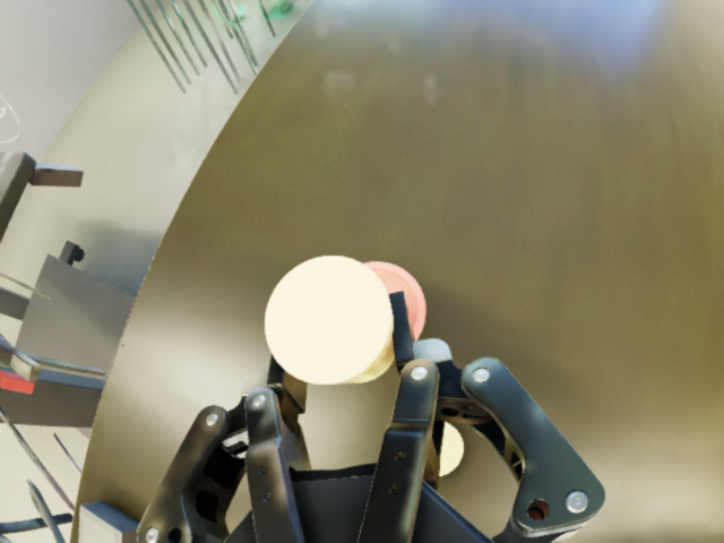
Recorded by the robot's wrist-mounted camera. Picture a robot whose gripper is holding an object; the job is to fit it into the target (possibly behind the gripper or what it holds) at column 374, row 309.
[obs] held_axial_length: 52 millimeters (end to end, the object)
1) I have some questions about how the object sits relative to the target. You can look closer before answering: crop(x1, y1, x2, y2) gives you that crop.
crop(190, 160, 510, 480)
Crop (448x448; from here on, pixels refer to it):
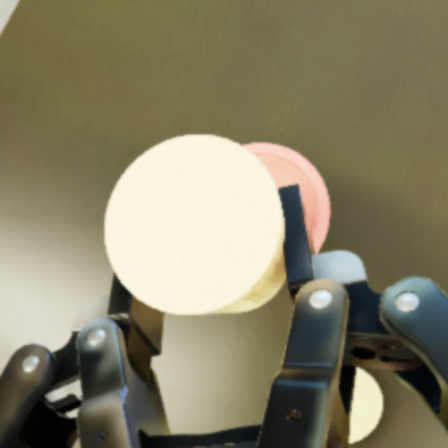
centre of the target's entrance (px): (258, 209)
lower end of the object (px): (235, 257)
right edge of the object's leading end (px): (290, 255)
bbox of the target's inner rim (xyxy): [198, 152, 318, 269]
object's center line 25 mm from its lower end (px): (216, 242)
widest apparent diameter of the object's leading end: 111 px
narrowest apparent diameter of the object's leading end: 106 px
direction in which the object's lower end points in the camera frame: [0.21, 0.35, 0.91]
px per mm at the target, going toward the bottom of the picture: 2.6
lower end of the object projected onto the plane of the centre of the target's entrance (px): (242, 264)
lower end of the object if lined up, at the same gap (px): (252, 197)
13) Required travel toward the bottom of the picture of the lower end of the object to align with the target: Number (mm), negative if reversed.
-20.7
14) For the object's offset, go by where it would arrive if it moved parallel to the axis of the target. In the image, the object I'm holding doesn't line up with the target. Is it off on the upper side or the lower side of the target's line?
lower
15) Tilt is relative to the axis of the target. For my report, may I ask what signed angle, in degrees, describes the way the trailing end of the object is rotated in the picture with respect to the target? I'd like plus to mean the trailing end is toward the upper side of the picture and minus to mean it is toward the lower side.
+2°
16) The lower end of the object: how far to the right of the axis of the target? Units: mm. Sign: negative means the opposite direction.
-6.1
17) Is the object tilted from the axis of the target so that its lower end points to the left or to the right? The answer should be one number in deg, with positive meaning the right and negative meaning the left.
5
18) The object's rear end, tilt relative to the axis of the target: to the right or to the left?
left
